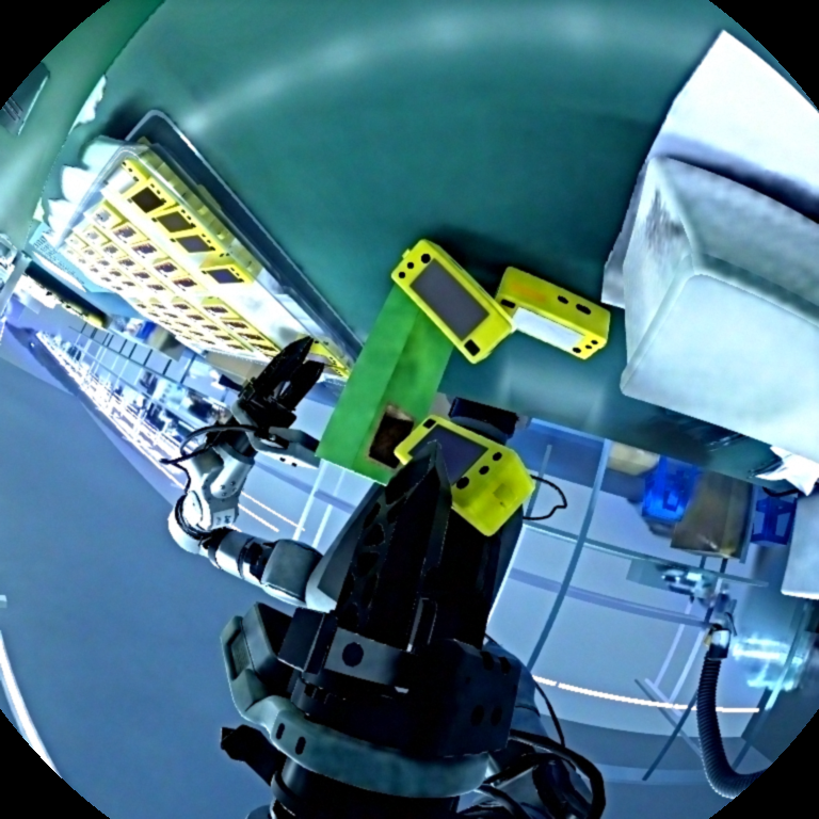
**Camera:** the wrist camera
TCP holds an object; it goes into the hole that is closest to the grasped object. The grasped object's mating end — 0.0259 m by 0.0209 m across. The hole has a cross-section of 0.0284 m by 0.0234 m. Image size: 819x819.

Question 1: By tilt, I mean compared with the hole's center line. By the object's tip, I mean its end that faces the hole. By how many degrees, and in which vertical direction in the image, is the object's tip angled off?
10° up
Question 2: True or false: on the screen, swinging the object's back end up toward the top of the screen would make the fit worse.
False
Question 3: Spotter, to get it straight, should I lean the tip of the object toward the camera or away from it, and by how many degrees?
Toward the camera, 19°
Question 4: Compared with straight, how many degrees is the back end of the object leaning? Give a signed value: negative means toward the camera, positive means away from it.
-19°
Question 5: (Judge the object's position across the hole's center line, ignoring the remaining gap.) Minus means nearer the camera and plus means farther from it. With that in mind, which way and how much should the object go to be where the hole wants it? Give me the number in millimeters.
+1.7 mm
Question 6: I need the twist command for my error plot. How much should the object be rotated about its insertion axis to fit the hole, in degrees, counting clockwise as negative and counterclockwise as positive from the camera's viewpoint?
18°
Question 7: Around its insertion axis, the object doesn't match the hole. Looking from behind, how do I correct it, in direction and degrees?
Counter-clockwise by 18°
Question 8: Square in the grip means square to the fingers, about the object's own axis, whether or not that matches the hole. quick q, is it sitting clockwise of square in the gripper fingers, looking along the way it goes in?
yes
